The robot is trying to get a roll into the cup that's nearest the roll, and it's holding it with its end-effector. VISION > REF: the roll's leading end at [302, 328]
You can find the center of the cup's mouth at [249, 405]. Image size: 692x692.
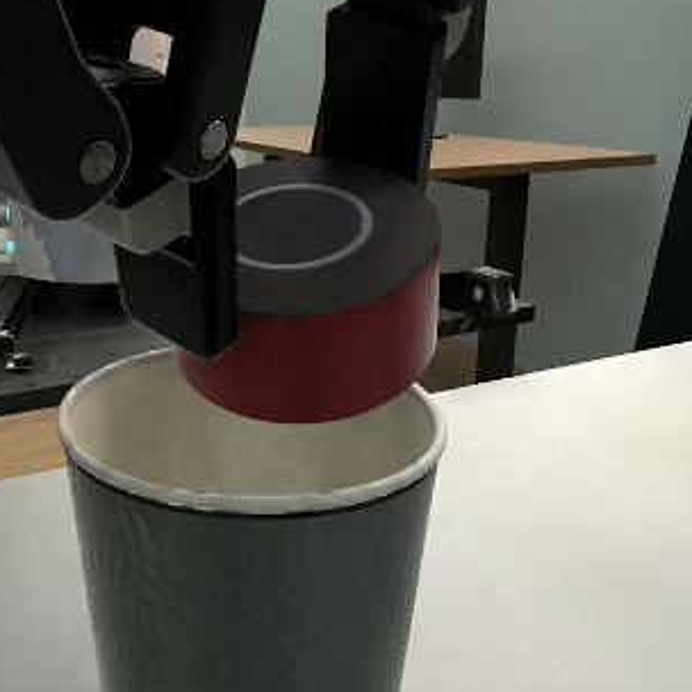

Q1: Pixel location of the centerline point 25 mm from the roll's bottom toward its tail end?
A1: [293, 225]
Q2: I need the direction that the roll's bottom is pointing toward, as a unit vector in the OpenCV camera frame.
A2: [0.15, 0.81, 0.56]
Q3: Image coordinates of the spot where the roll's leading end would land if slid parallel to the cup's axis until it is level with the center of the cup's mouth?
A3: [300, 438]
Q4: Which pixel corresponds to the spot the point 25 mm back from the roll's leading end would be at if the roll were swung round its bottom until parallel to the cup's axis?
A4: [305, 207]
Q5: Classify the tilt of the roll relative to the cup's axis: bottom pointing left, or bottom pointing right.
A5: Right
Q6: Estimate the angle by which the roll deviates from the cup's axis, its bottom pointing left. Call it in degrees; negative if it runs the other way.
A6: -5
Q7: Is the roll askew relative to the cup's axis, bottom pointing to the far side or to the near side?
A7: Far side
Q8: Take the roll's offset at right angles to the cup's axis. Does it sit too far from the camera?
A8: No.
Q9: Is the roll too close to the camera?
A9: Yes.
